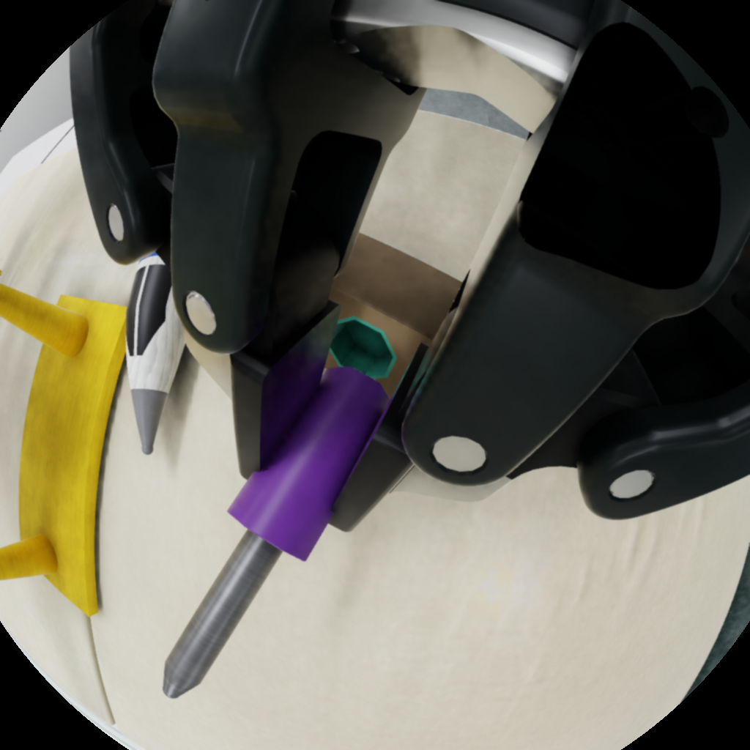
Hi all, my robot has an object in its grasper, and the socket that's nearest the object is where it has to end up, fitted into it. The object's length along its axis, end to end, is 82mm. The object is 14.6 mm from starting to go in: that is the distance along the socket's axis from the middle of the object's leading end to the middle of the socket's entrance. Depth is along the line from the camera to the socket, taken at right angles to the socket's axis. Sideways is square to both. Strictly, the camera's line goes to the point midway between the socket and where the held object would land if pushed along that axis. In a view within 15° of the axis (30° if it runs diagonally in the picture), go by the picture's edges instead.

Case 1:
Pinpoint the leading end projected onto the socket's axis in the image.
(332, 385)
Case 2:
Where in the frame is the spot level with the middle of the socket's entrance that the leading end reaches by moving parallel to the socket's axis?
(383, 355)
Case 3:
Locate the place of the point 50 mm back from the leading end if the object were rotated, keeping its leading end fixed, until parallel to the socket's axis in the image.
(229, 592)
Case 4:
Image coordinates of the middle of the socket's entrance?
(359, 350)
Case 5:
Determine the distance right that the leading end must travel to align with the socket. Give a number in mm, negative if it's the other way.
-5.9
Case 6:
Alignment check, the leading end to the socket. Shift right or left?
left
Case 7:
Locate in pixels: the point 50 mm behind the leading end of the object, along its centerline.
(235, 587)
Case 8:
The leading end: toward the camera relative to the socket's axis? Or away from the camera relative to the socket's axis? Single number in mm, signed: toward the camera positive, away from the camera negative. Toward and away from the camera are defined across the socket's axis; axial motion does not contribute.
3.7
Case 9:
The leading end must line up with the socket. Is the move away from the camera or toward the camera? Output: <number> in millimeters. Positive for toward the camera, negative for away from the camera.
-3.7
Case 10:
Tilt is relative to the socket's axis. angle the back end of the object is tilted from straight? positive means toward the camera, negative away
-8.3°
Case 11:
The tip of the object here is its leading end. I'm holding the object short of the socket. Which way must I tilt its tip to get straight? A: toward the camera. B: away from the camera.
B
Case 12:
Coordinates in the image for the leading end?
(358, 392)
